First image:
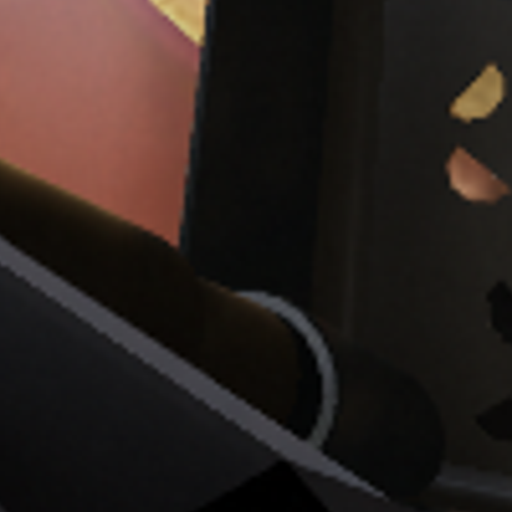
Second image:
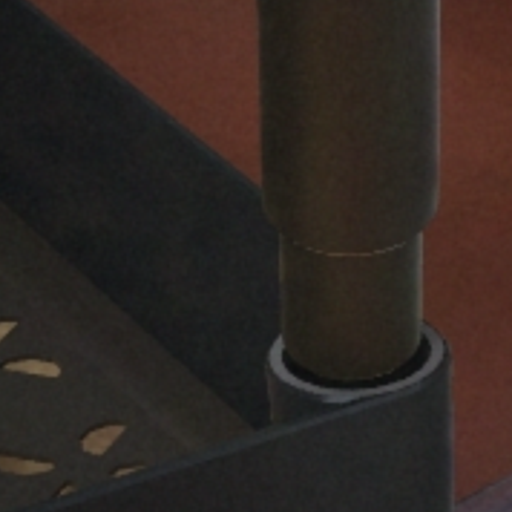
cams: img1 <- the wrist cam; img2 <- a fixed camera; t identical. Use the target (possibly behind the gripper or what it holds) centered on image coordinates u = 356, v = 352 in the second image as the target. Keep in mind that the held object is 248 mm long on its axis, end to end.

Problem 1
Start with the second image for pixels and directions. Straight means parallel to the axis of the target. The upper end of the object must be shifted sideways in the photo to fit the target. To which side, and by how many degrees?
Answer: Left, 2.4°

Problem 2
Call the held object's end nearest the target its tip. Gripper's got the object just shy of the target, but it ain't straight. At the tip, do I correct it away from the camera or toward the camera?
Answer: Toward

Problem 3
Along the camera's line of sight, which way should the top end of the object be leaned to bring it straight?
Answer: Away from the camera

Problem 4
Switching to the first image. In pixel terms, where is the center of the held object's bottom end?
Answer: [240, 375]

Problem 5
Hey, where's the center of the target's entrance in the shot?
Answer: [247, 383]

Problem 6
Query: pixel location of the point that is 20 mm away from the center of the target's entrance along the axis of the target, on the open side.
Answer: [153, 346]

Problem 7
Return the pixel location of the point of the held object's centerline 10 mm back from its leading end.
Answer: [176, 347]

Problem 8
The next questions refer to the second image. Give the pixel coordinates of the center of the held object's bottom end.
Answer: [351, 338]

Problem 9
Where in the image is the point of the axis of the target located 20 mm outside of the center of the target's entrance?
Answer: [345, 171]

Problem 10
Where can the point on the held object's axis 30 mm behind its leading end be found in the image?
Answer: [349, 93]

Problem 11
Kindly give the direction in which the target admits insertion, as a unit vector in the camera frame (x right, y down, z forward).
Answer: [0.02, 0.87, 0.49]

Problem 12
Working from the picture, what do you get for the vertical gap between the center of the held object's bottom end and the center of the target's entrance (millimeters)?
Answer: 1.8 mm

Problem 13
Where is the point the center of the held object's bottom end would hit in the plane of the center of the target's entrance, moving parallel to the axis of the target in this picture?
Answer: [352, 354]

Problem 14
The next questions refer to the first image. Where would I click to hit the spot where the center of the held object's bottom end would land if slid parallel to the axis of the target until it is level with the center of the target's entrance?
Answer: [248, 378]
